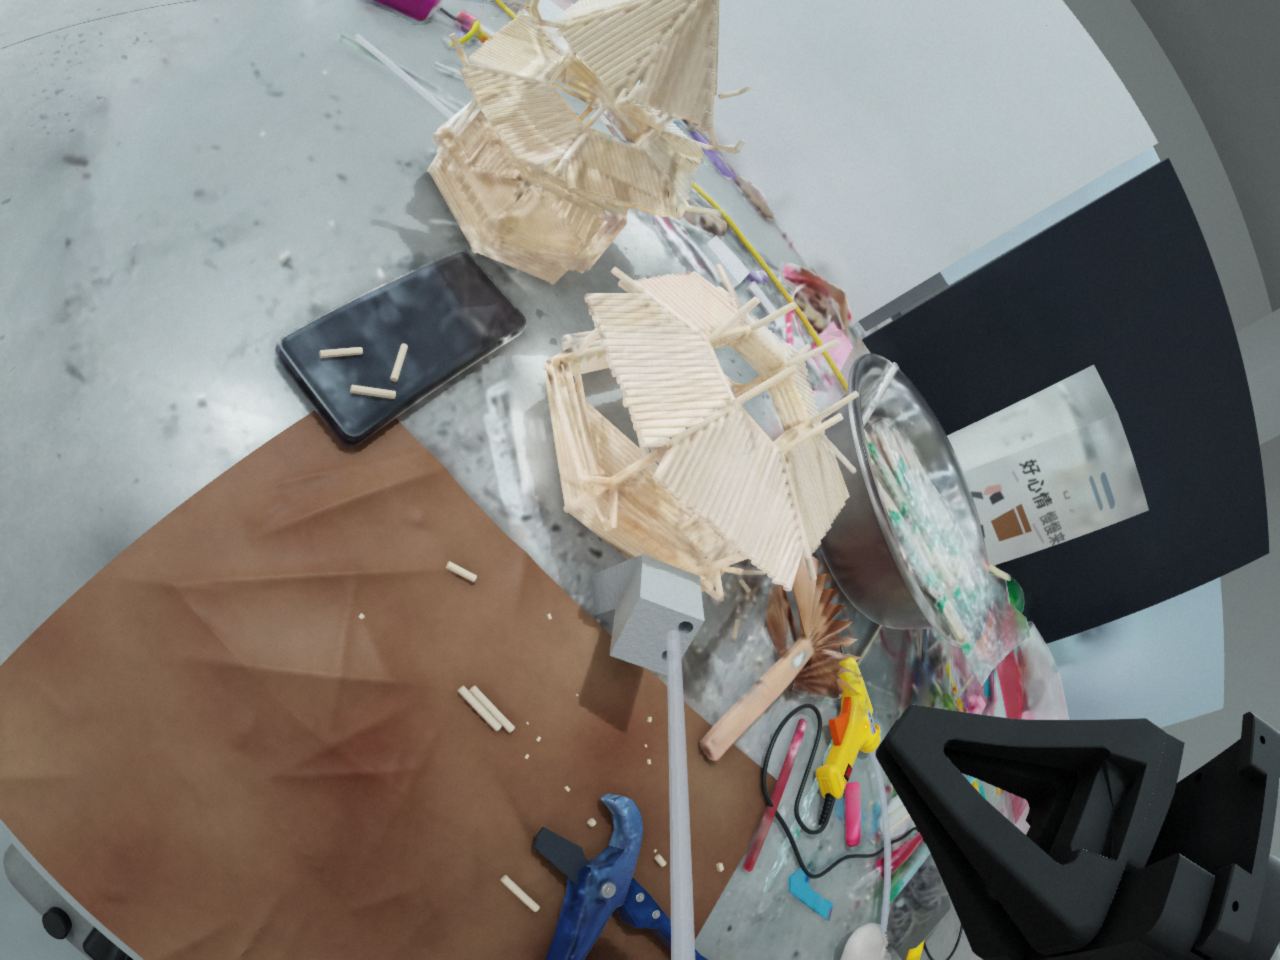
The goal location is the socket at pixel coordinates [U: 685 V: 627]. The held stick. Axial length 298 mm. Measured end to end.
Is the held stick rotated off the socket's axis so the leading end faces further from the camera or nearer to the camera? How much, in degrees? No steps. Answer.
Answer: 0°

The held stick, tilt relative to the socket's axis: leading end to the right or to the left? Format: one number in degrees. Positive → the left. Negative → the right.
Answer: 0

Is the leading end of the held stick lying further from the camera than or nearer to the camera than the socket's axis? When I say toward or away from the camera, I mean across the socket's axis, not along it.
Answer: Further

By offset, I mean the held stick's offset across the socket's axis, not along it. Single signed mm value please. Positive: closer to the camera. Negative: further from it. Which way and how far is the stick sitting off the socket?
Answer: -3.3

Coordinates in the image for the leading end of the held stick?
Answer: [673, 635]

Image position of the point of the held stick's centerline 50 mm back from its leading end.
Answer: [675, 700]

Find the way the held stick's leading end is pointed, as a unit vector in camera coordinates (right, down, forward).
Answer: [0.03, -0.35, 0.94]

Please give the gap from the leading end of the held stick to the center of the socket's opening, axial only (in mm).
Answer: 1.7 mm

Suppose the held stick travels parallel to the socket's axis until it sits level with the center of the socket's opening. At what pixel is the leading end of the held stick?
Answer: [673, 633]

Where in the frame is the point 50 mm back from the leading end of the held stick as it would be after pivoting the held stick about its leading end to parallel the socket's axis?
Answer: [674, 700]

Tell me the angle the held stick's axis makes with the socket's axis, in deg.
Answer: 0°
